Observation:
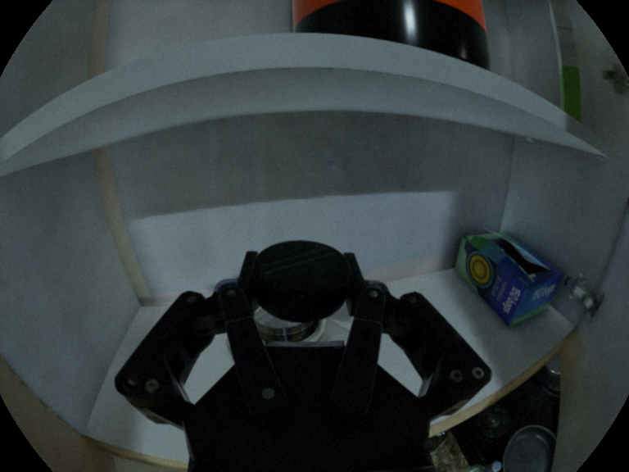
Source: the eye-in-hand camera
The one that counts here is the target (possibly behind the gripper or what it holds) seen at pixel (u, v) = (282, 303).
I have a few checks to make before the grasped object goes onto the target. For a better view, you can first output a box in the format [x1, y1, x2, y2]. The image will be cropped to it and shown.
[200, 190, 390, 380]
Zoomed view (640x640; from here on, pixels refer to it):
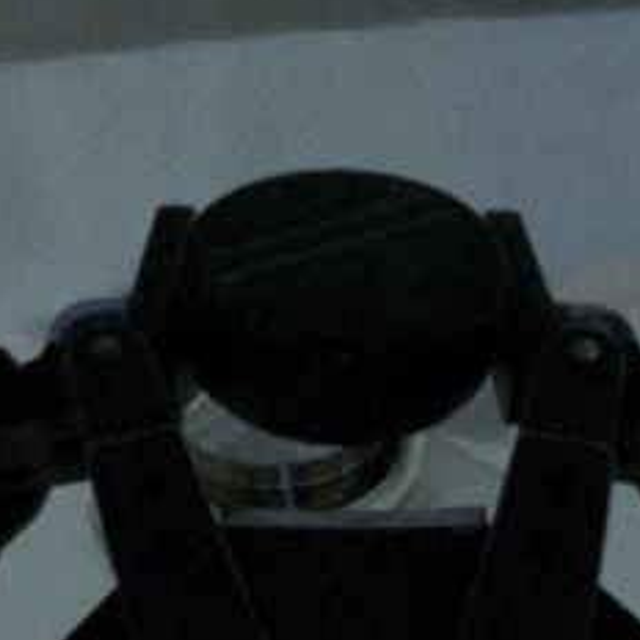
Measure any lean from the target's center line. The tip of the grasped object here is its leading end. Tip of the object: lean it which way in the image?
Right
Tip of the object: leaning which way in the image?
Left
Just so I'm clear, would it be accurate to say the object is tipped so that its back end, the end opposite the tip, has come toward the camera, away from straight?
Yes
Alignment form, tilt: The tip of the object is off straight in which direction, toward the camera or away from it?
The tip is off straight by 3° away from the camera.
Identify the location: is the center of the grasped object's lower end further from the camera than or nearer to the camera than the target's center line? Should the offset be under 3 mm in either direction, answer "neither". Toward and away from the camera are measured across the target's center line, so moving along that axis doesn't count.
nearer
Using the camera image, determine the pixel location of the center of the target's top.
(279, 380)
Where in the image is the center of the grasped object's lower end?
(339, 334)
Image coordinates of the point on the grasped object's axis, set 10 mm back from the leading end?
(341, 290)
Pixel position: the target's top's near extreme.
(285, 470)
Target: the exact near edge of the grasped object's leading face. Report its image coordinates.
(358, 448)
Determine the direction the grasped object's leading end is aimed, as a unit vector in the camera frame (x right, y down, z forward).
[-0.05, 0.89, 0.46]
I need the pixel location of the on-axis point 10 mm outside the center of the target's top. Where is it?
(273, 339)
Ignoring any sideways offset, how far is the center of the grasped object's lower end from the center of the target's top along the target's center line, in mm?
14.5 mm
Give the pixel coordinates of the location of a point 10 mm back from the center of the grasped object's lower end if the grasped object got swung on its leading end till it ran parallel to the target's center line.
(336, 288)
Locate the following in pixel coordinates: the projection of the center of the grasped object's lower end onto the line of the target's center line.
(271, 320)
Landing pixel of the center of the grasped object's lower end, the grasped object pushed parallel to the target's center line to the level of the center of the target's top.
(345, 395)
